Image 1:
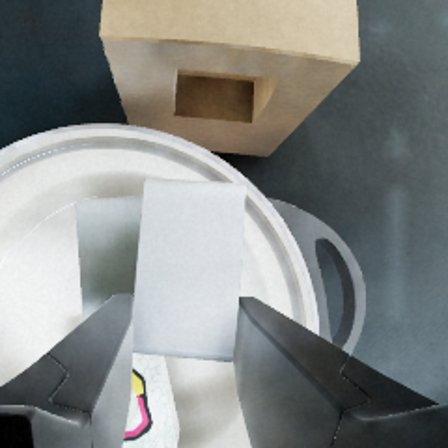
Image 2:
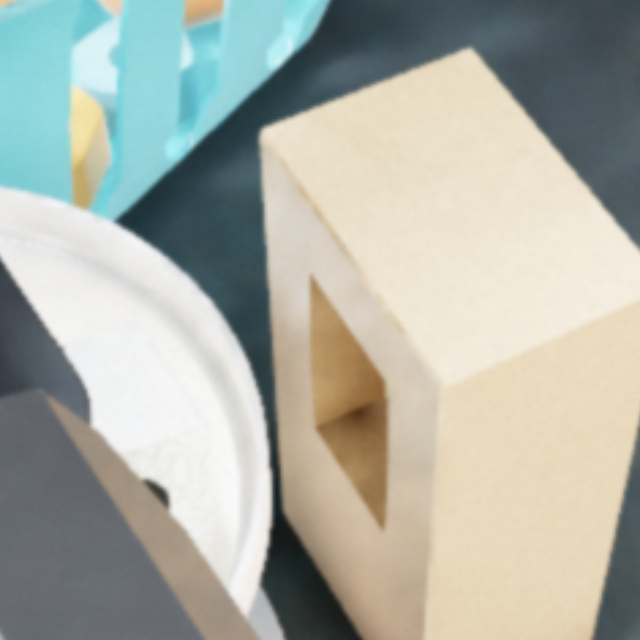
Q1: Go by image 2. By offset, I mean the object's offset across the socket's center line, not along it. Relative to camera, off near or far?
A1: Far
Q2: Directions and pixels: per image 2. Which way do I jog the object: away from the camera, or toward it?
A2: toward
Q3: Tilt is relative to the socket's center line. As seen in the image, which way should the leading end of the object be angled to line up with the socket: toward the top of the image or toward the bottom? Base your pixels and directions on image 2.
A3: top
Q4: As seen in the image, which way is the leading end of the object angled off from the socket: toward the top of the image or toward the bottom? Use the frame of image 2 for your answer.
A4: bottom
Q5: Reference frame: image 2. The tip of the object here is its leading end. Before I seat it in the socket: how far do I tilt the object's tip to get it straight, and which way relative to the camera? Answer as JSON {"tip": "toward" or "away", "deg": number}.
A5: {"tip": "toward", "deg": 5.5}
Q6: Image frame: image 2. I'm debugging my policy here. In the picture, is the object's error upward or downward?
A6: Upward
